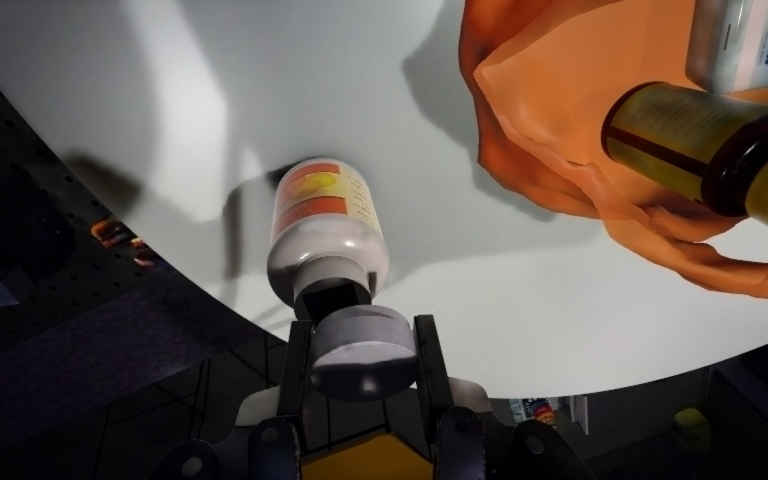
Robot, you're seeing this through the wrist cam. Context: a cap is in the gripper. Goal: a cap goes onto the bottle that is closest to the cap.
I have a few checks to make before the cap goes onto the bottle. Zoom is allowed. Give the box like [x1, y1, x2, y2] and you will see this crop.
[240, 210, 430, 400]
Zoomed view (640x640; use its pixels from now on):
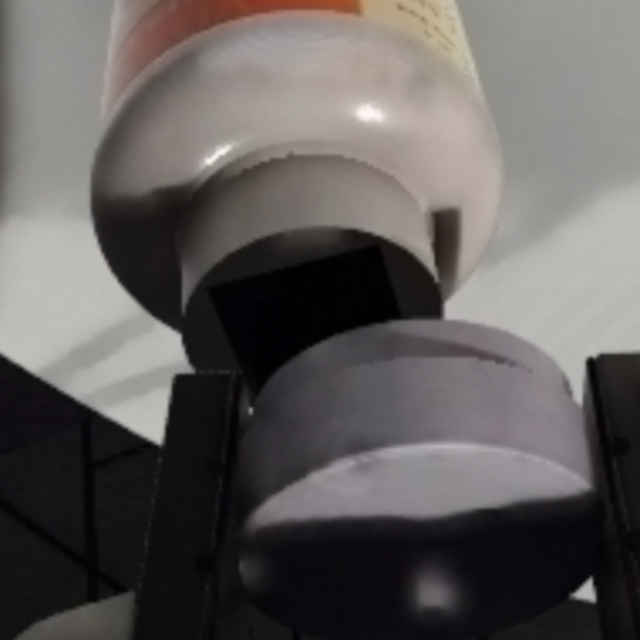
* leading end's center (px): [414, 422]
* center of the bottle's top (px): [315, 326]
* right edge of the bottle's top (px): [445, 307]
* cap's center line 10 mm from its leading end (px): [419, 501]
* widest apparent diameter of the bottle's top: 263 px
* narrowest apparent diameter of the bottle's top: 187 px
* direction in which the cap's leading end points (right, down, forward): [-0.10, -0.66, 0.75]
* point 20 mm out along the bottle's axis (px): [326, 455]
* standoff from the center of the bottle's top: 17.3 mm
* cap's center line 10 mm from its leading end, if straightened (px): [426, 495]
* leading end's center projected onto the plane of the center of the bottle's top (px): [396, 314]
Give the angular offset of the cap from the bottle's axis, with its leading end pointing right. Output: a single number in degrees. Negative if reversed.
4.3
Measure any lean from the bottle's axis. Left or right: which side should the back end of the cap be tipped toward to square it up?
Right
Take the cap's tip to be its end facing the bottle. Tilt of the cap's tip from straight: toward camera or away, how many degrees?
Toward, 6.2°
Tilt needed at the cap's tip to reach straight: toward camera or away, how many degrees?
Away, 6.2°
